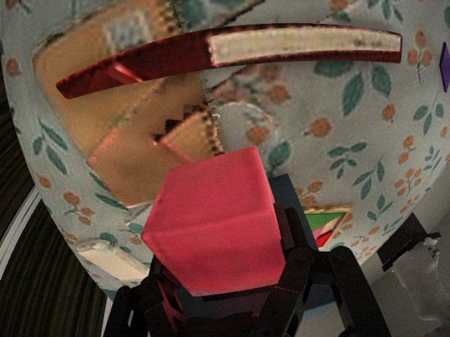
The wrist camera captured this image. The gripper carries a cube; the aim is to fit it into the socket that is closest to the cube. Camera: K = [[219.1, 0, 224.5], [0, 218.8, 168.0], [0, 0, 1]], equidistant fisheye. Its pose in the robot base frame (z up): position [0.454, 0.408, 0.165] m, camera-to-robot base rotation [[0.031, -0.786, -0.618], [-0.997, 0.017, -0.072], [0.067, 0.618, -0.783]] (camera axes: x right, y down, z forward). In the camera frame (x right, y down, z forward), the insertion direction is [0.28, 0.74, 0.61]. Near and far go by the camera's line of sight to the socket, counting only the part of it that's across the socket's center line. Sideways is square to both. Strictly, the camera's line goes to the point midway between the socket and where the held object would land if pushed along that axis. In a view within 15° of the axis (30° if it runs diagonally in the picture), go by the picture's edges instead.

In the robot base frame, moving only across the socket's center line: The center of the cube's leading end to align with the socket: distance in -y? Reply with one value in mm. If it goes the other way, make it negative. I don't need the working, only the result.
-6.8
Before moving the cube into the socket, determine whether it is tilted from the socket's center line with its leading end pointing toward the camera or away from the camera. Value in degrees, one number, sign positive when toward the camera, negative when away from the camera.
9
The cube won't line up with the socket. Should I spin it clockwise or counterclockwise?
Spin it 2° counterclockwise.
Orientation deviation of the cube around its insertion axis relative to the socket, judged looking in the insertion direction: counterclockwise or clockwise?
clockwise
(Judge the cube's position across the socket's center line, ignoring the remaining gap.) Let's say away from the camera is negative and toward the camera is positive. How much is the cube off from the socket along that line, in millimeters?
+10.6 mm
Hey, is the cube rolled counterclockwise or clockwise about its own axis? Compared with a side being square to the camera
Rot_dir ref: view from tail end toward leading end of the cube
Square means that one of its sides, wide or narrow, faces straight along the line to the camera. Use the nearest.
clockwise
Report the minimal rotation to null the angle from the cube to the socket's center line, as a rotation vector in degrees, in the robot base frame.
[3, -9, -1]
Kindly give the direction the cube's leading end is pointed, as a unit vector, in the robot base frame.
[-0.93, -0.33, 0.16]
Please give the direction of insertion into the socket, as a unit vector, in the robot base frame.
[-0.95, -0.31, 0.00]
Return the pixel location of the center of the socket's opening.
[239, 259]
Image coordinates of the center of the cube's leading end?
[240, 251]
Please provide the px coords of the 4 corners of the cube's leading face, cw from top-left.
[201, 229], [277, 211], [295, 279], [193, 297]
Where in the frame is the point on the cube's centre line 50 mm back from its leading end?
[219, 205]
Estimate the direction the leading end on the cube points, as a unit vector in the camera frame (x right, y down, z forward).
[0.31, 0.83, 0.47]
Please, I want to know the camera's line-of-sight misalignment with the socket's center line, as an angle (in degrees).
29°
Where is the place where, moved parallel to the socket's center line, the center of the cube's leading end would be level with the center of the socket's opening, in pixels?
[248, 266]
